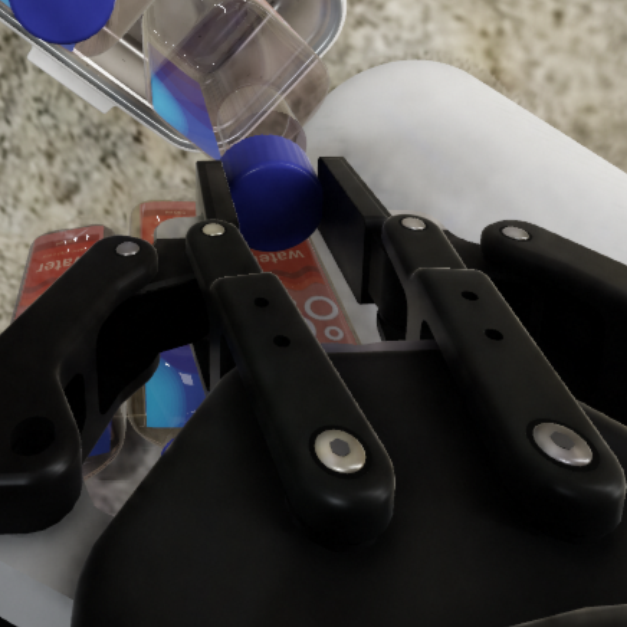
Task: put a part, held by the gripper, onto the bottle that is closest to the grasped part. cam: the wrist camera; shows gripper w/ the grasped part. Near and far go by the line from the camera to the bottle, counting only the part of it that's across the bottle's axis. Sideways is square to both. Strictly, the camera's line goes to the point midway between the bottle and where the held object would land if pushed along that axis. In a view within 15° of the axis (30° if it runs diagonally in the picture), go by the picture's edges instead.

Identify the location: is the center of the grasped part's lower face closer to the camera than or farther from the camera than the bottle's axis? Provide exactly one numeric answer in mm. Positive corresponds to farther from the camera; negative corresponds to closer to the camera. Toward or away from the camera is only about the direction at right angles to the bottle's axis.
7.0
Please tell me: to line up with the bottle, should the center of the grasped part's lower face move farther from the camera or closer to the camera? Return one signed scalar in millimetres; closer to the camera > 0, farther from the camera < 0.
7.0
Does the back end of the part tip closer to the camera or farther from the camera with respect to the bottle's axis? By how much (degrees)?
1 degree closer
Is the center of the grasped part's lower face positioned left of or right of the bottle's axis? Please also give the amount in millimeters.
4.8 mm left
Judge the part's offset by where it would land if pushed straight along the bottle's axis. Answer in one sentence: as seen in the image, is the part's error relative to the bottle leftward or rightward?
Its error is leftward.
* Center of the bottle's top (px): [266, 148]
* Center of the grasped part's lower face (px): [263, 179]
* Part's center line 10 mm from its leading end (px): [269, 197]
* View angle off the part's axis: 32 degrees
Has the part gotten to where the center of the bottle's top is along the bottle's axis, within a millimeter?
No
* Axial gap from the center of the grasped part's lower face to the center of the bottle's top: 4.6 mm
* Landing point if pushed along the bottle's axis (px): [259, 171]
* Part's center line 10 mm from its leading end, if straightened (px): [270, 197]
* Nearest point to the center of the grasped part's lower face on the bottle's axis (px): [269, 155]
